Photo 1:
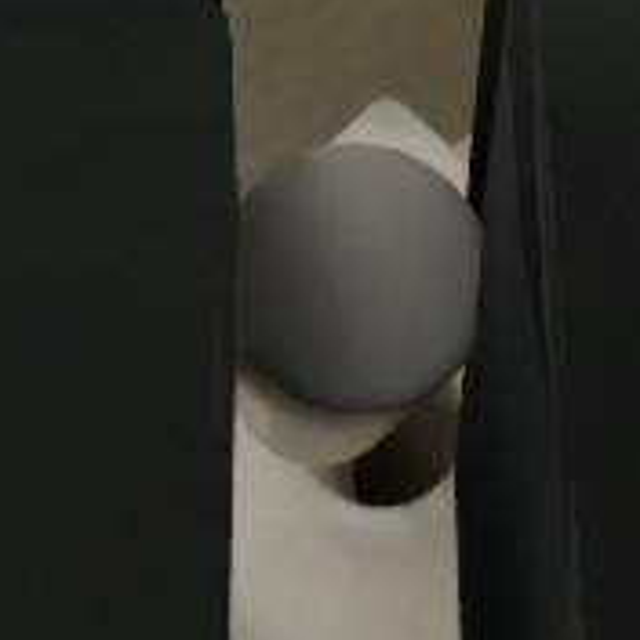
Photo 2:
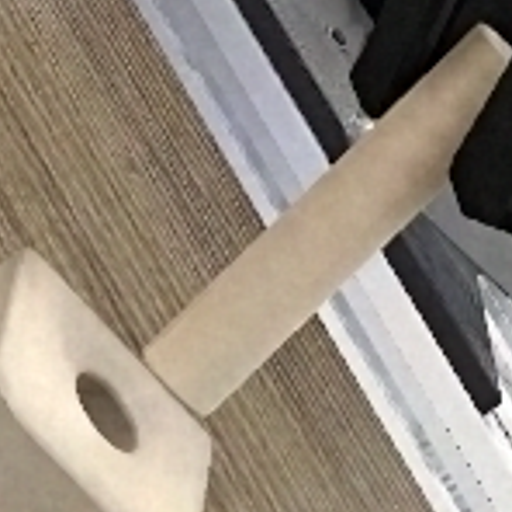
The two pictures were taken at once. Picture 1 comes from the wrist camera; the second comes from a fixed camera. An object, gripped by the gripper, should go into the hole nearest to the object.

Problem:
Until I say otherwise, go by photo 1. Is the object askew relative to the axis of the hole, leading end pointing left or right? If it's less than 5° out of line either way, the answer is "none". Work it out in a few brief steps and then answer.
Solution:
Leading end at [316, 380]
30 mm back along its center line: [335, 326]
If it were straight, that would be at [186, 230]
The difference has a component of 141.0 px right
At about 23.34 px/mm, that's 141.0 / 23.34 = 6.0 mm
Its tail end leans asin(6.0 / 30) = 12° that way, so its leading end points left
Answer: left

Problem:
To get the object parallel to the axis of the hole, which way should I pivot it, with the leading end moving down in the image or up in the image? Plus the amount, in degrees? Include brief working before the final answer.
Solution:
Leading end at [316, 380]
30 mm back along its center line: [335, 326]
If it were straight, that would be at [186, 230]
The difference has a component of 100.8 px down in the image
At about 23.0 px/mm, that's 100.8 / 23.0 = 4.4 mm
Its tail end leans asin(4.4 / 30) = 8° that way, so its leading end points up in the image
Answer: down, 8°

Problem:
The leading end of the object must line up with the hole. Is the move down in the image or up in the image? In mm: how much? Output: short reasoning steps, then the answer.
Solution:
Leading end at [316, 380], hole at [379, 423]
Gap along the axis ≈ 8.1 mm
Pushed straight in, it lands at [341, 409]
Its miss has a component of 16.2 px up in the image
Scale that way ≈ 17.19 px/mm
Offset = 16.2 / 17.19 = 0.9 mm
Answer: down, 0.9 mm

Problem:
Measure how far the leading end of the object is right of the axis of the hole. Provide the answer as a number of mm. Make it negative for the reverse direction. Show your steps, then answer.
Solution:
Leading end at [316, 380], hole at [379, 423]
Gap along the axis ≈ 8.1 mm
Pushed straight in, it lands at [341, 409]
Its miss has a component of 36.7 px left
Scale that way ≈ 17.16 px/mm
Offset = 36.7 / 17.16 = 2.1 mm
Answer: -2.1
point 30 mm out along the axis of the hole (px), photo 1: [274, 294]
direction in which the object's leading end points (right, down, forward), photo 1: [0.08, 0.26, 0.96]
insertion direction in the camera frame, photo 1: [0.28, 0.39, 0.88]
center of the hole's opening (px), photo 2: [109, 410]
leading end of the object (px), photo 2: [172, 385]
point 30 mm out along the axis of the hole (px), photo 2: [333, 247]
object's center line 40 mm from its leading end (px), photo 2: [458, 108]
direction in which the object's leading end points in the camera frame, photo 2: [-0.71, 0.69, 0.14]
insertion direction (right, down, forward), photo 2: [-0.75, 0.56, 0.36]
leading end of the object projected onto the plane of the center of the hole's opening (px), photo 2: [113, 428]
